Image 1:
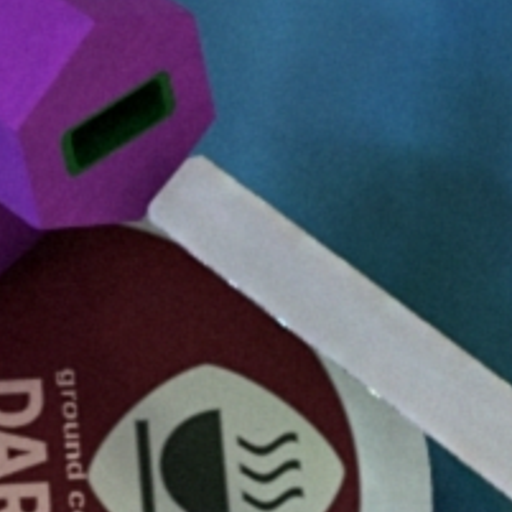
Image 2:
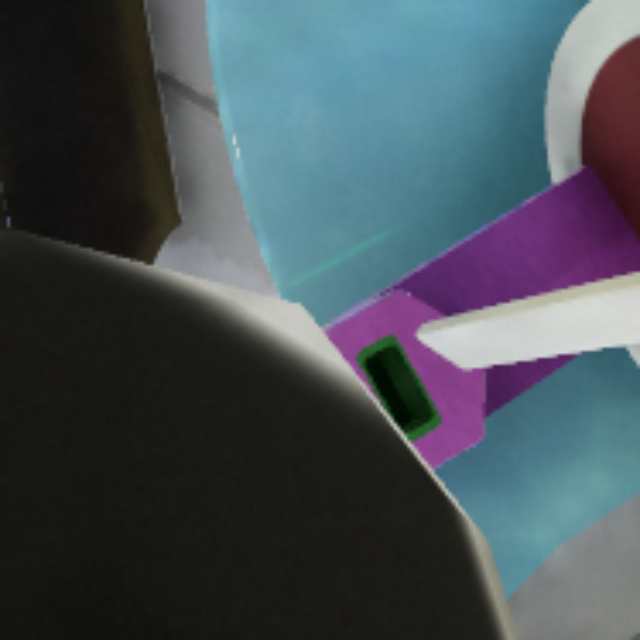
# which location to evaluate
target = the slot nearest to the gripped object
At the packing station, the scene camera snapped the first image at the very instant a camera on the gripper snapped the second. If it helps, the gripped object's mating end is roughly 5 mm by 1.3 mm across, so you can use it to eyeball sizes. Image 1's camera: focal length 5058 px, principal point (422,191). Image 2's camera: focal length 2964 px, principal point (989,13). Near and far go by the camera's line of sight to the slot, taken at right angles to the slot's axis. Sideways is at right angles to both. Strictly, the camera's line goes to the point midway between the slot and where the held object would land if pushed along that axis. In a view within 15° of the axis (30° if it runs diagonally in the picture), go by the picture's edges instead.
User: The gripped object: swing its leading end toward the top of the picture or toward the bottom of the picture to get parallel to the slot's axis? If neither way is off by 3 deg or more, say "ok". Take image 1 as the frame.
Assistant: ok
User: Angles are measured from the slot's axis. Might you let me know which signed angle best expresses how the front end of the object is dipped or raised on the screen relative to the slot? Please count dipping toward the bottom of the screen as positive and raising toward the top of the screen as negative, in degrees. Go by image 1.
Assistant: -2°
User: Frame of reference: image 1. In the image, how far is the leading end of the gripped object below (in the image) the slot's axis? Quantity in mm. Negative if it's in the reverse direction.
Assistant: 1.1
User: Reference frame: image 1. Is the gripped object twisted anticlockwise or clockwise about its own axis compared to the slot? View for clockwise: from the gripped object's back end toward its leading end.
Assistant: Anticlockwise
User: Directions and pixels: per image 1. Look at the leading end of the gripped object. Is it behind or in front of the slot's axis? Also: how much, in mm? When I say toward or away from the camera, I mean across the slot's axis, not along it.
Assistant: Behind, 4.1 mm
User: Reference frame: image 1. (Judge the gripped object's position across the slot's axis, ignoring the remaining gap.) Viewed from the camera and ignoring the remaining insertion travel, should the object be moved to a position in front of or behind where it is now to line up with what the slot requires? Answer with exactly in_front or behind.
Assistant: in_front
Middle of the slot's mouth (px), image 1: (118,123)
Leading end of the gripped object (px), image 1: (173,186)
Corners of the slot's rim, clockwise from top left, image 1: (69,133), (158,76), (167,113), (78,170)
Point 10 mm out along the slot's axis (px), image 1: (226,199)
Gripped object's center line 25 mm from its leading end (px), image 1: (445,398)
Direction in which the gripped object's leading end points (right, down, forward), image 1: [-0.62, -0.46, 0.63]
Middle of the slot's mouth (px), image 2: (399,388)
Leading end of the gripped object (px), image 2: (444,346)
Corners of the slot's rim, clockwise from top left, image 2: (361,360), (394,341), (436,417), (404,436)
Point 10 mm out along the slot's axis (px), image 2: (421,384)
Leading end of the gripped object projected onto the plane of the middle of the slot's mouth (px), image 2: (438,348)
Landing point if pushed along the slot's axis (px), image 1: (146,167)
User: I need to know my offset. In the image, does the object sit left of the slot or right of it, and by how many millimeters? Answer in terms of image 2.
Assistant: Right of it, 2.9 mm
